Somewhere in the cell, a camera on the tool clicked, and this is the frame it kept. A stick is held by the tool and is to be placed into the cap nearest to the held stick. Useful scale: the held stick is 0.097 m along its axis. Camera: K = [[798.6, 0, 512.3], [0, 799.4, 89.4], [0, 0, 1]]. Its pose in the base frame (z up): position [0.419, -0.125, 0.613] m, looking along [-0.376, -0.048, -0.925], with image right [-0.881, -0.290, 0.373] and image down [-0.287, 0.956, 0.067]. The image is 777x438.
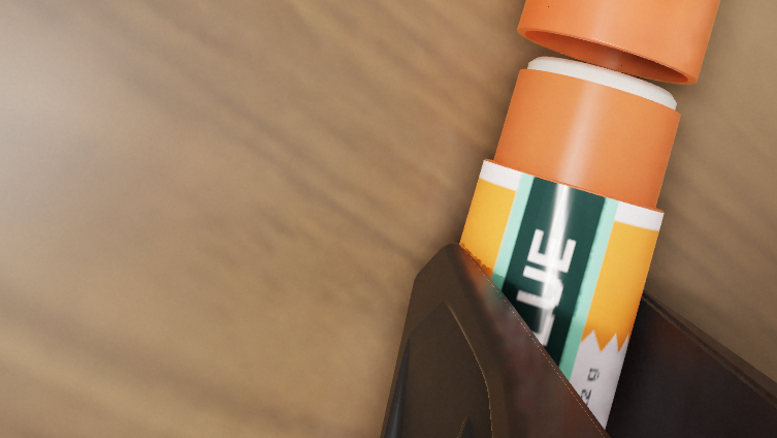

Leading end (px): (603, 77)
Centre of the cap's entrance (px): (605, 57)
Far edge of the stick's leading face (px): (601, 86)
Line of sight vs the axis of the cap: 83 degrees
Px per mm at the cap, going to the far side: 0.8
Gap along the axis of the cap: 2.7 mm
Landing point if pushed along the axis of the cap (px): (608, 60)
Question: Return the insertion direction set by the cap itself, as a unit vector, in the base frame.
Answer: [0.00, -1.00, 0.00]
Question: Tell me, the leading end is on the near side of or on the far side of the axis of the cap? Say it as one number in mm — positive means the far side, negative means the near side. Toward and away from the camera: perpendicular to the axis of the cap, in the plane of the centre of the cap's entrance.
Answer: +1.9
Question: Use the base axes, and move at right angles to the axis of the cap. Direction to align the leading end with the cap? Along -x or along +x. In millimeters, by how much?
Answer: +x, 1.5 mm
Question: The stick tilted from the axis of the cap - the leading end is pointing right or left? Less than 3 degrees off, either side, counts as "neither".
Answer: neither
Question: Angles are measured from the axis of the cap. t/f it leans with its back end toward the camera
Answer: true
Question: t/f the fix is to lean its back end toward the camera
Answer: false
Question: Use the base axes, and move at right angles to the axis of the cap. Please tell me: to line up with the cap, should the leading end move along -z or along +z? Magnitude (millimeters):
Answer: +z, 1.4 mm
